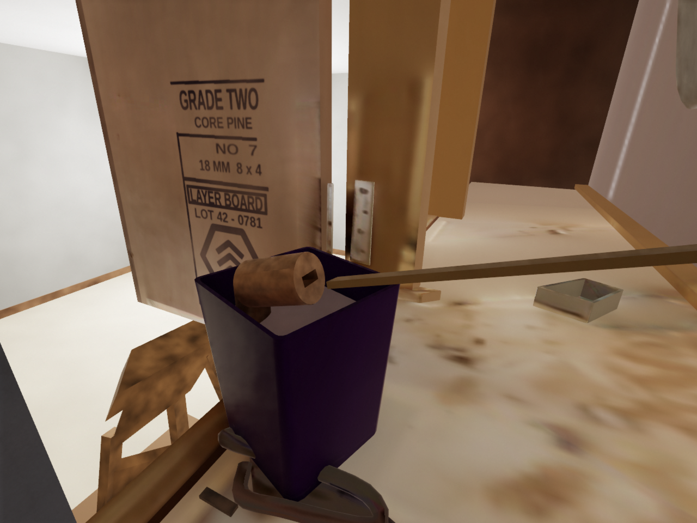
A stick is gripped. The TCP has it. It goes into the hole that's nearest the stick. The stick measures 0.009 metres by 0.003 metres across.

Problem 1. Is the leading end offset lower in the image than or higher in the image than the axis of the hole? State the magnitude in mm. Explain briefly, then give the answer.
Leading end at (332, 282), hole at (310, 278)
Gap along the axis ≈ 12.0 mm
Pushed straight in, it lands at (309, 284)
Its miss has a component of 6.5 px toward the bottom of the picture
Scale that way ≈ 2.33 px/mm
Offset = 6.5 / 2.33 = 2.8 mm
Final answer: lower, 2.8 mm
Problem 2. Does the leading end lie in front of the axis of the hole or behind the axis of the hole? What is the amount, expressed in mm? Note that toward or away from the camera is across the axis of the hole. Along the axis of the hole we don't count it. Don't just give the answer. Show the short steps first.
Leading end at (332, 282), hole at (310, 278)
Gap along the axis ≈ 12.0 mm
Pushed straight in, it lands at (309, 284)
Its miss has a component of 1.4 px toward the viewer
Scale that way ≈ 1.4 px/mm
Offset = 1.4 / 1.4 = 1.0 mm
Final answer: in front, 1.0 mm
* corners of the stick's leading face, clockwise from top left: (326, 281), (337, 276), (339, 283), (327, 289)
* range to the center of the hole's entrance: 14.7 cm
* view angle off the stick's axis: 56°
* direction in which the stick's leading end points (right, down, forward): [-0.85, 0.10, 0.51]
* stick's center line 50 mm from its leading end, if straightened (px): (457, 272)
